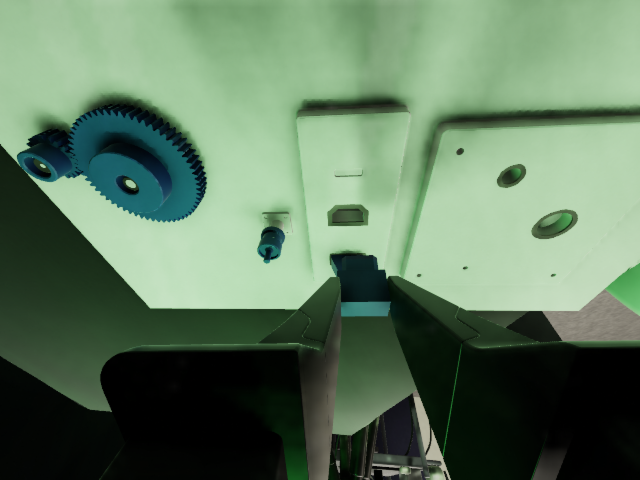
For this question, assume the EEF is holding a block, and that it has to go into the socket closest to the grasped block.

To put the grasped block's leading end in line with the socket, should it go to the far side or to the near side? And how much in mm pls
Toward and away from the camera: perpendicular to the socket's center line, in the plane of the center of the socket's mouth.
Near side, 2.6 mm
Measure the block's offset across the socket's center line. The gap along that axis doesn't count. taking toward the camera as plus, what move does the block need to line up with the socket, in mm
+2.6 mm
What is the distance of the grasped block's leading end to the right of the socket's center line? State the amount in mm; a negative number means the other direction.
3.8
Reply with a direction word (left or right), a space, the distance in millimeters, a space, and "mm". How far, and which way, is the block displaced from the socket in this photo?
right 3.8 mm
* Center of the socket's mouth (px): [348, 215]
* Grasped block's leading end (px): [359, 260]
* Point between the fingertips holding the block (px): [358, 288]
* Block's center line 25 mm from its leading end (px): [363, 306]
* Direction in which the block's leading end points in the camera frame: [0.04, -0.72, 0.70]
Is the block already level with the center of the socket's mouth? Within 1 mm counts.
No
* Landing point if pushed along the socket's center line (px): [354, 218]
